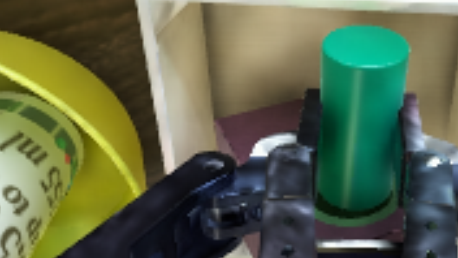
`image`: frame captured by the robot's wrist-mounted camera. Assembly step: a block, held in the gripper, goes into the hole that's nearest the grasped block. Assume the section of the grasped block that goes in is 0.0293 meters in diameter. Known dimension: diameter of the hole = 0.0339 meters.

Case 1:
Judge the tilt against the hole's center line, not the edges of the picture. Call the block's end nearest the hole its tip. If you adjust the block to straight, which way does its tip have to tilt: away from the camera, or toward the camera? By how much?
Toward the camera, 4 degrees
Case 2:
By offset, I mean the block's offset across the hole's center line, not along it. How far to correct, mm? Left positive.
1.9 mm
